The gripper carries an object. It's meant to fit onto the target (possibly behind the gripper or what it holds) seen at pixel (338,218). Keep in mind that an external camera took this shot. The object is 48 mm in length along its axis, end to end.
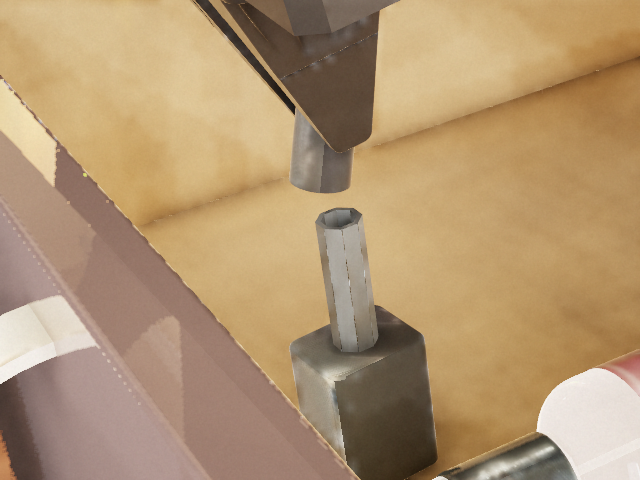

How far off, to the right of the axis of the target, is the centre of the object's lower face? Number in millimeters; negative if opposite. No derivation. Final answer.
-3.6
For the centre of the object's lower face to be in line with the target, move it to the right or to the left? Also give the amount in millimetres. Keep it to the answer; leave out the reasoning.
right, 3.6 mm
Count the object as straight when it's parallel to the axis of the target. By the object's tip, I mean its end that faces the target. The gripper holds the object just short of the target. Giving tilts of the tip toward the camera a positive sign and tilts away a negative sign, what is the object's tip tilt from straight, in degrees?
+4°
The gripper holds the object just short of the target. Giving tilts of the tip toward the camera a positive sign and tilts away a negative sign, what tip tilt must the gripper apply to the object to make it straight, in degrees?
-4°
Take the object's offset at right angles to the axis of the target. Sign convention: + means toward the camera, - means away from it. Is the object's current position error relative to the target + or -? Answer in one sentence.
The error is -.
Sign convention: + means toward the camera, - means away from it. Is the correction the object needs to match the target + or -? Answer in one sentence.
The correction is +.
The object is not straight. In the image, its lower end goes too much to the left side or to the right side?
left
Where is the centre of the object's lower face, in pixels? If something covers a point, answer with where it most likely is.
(320, 181)
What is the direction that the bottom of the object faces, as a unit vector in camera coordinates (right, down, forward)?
[-0.09, 0.91, 0.41]
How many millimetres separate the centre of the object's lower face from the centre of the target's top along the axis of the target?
7.2 mm
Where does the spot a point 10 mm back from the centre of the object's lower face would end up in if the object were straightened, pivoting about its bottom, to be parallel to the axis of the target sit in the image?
(315, 148)
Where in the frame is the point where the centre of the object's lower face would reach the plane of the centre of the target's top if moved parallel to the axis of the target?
(323, 204)
